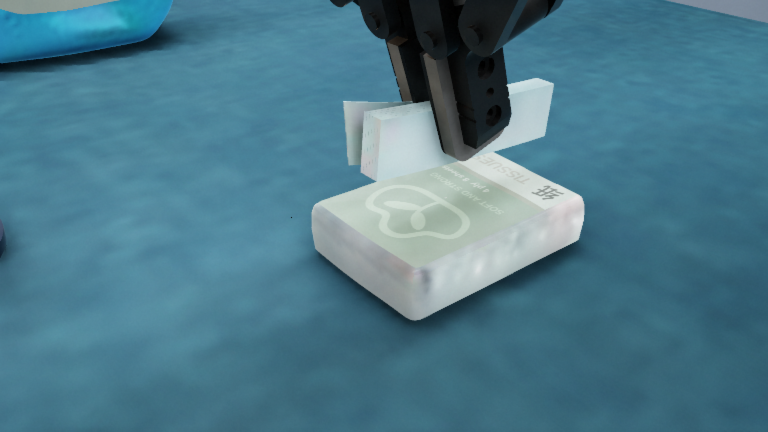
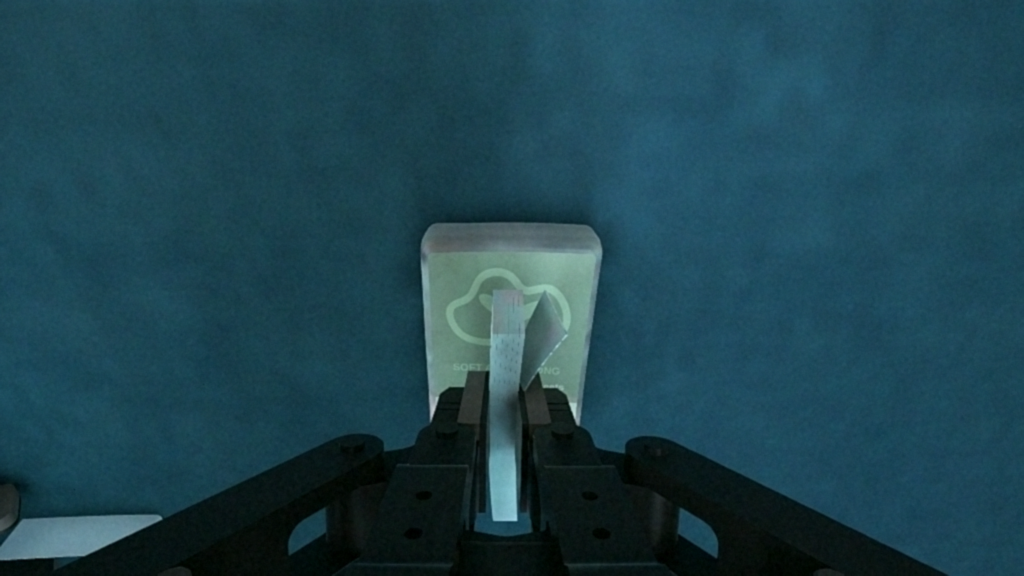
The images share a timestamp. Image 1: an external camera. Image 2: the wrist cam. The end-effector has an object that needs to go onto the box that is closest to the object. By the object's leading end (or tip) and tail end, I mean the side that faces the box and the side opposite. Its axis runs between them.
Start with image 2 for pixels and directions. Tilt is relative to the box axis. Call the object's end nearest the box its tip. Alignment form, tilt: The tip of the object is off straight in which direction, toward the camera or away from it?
The tip is off straight by 5° toward the camera.
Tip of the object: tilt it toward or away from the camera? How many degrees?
Away, 5°
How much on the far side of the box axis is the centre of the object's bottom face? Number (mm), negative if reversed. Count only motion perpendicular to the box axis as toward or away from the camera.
2.3
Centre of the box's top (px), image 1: [450, 196]
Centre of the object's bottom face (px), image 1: [457, 151]
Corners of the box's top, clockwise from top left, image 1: [315, 201], [477, 143], [582, 191], [414, 268]
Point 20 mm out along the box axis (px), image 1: [453, 141]
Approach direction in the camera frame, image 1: [0.00, 0.87, 0.50]
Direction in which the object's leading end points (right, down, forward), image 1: [-0.06, 0.89, 0.45]
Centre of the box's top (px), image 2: [508, 354]
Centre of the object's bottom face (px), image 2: [510, 391]
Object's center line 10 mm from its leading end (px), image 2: [510, 416]
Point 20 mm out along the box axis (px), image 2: [509, 395]
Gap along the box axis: 15.6 mm
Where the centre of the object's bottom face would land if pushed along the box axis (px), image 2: [509, 360]
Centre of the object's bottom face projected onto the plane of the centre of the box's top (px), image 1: [455, 194]
